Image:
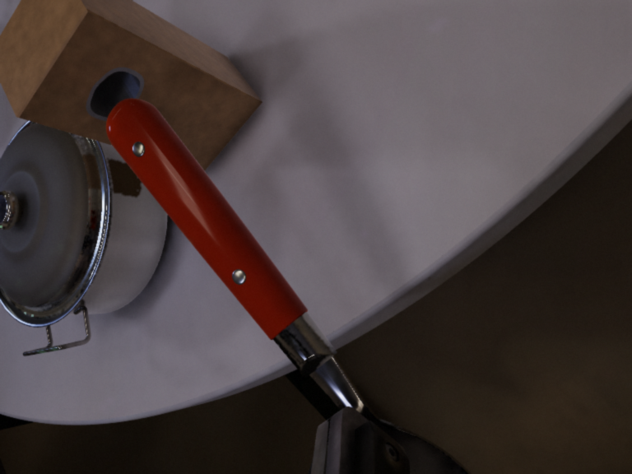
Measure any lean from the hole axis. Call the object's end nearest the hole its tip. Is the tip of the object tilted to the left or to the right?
The tip is tilted to the left.

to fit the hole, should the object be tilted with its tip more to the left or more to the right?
right

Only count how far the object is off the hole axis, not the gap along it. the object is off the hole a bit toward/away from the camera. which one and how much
toward, 8 mm

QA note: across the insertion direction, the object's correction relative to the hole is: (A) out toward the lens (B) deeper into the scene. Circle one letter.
B

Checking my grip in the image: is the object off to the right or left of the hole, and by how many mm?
Left, 1 mm

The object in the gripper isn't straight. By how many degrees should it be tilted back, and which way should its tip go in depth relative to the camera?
16°, tip away from the camera
